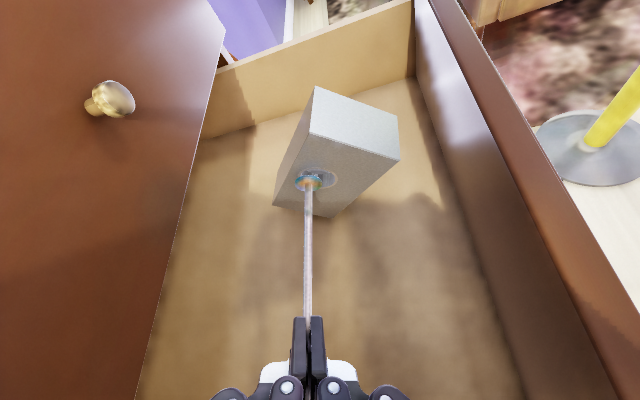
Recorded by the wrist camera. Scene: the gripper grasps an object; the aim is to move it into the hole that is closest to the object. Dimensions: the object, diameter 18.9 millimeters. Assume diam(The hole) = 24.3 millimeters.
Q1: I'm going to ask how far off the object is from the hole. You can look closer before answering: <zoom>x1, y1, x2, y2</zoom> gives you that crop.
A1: <zoom>210, 140, 360, 290</zoom>
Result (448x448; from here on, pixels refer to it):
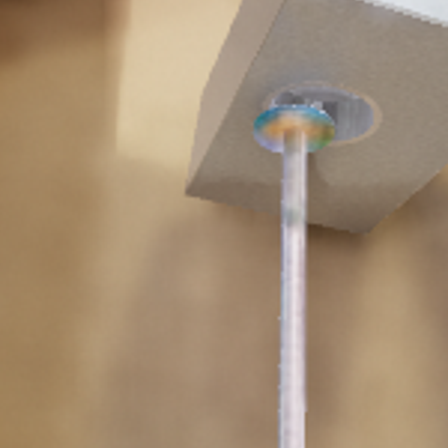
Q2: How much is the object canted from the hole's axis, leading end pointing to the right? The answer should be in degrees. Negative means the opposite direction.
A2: -5
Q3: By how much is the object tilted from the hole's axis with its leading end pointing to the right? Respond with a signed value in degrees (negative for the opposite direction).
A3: -5
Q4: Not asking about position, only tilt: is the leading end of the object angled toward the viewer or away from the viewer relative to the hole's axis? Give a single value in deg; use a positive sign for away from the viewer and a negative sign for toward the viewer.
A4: 2
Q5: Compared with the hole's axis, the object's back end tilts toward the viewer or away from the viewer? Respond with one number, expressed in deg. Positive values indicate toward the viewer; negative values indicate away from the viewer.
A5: 2
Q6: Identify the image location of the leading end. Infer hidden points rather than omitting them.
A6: (294, 126)
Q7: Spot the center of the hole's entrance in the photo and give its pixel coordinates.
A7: (321, 115)
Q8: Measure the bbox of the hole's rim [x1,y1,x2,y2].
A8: [269, 86, 374, 141]
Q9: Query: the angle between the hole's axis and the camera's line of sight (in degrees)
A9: 59°
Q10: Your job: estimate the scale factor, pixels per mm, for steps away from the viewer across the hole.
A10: 2.3
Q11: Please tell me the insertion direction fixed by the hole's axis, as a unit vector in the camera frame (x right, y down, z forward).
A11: [0.07, -0.89, 0.45]
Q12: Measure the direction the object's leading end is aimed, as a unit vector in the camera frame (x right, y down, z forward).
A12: [-0.01, -0.88, 0.47]
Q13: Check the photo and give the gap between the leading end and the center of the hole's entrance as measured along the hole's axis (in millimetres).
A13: 3.5 mm
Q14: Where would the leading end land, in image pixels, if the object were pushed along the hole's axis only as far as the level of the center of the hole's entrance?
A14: (295, 113)
